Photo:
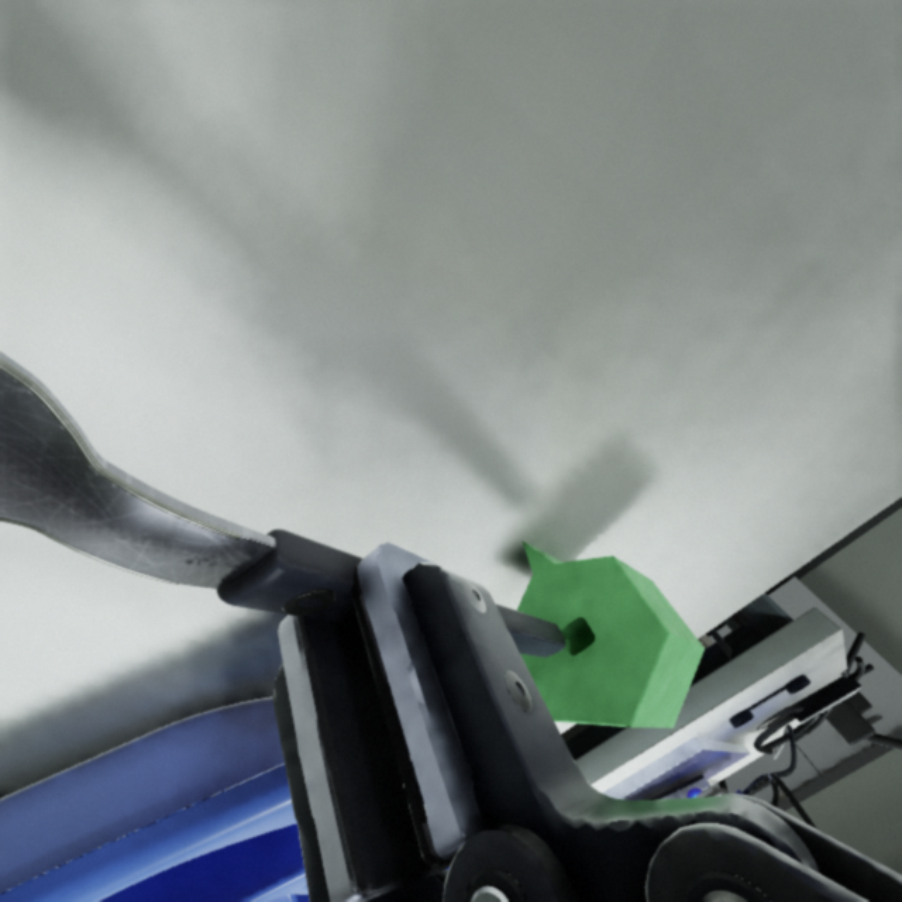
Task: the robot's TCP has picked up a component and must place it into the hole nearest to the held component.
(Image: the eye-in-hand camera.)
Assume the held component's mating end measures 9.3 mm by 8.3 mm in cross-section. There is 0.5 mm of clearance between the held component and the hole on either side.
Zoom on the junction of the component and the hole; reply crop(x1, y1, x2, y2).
crop(470, 570, 630, 730)
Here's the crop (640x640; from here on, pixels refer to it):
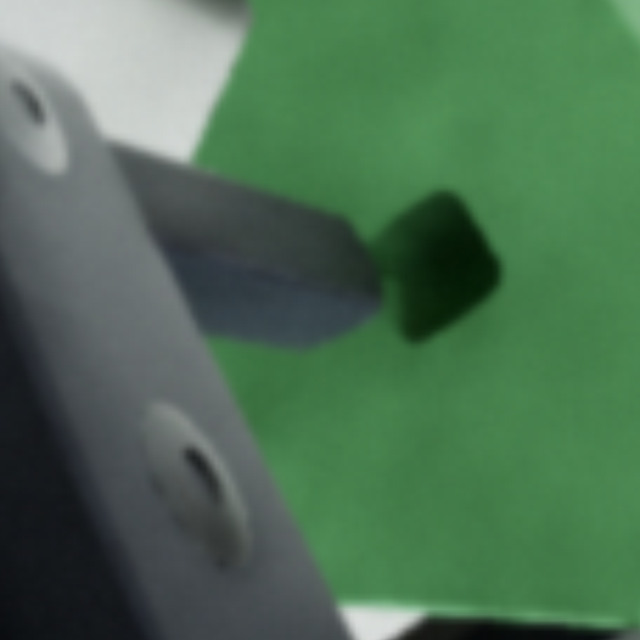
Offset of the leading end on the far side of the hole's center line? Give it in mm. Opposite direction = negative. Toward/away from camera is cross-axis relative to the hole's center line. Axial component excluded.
4
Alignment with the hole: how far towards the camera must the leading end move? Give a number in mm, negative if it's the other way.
4
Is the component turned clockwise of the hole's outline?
Yes.
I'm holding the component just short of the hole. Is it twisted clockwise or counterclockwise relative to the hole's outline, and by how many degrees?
Clockwise, 6 degrees.
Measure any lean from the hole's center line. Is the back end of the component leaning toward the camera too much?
Yes
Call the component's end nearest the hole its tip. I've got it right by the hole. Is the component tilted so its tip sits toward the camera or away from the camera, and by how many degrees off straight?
Tip away from the camera, 7°
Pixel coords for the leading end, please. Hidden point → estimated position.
(329, 286)
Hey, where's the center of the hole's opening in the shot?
(429, 265)
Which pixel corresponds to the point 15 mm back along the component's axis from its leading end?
(255, 265)
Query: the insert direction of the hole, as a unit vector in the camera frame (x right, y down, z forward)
[0.62, 0.40, 0.68]
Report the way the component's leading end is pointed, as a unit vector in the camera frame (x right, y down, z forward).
[0.52, 0.40, 0.75]
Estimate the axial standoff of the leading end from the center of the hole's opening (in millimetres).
7
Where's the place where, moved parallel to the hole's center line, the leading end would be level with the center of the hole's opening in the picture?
(373, 297)
